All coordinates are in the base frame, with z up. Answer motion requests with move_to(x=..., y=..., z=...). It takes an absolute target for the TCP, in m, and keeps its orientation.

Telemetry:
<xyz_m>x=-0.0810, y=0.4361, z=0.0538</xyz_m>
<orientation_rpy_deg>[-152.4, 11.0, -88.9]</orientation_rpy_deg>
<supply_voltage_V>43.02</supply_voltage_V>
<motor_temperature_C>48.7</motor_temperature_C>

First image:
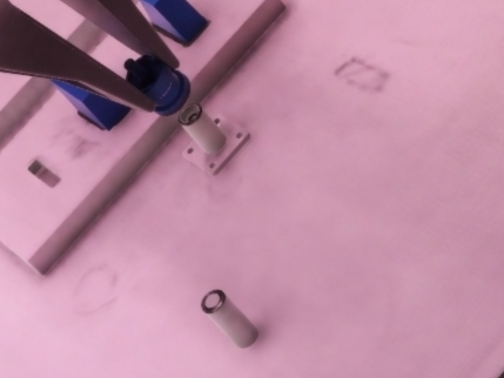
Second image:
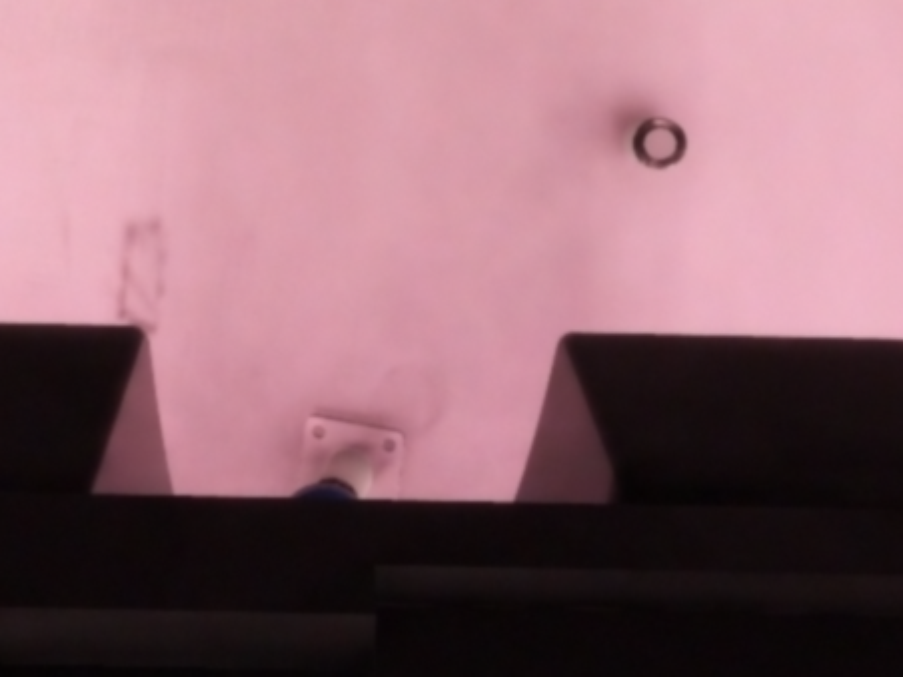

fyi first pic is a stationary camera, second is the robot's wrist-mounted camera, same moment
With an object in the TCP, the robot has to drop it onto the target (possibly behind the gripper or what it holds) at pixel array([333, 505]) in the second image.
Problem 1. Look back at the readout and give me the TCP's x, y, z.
x=-0.0810, y=0.4361, z=0.0538
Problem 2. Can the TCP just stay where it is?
move_to(x=-0.0810, y=0.4361, z=0.0538)
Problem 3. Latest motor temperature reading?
48.7 C
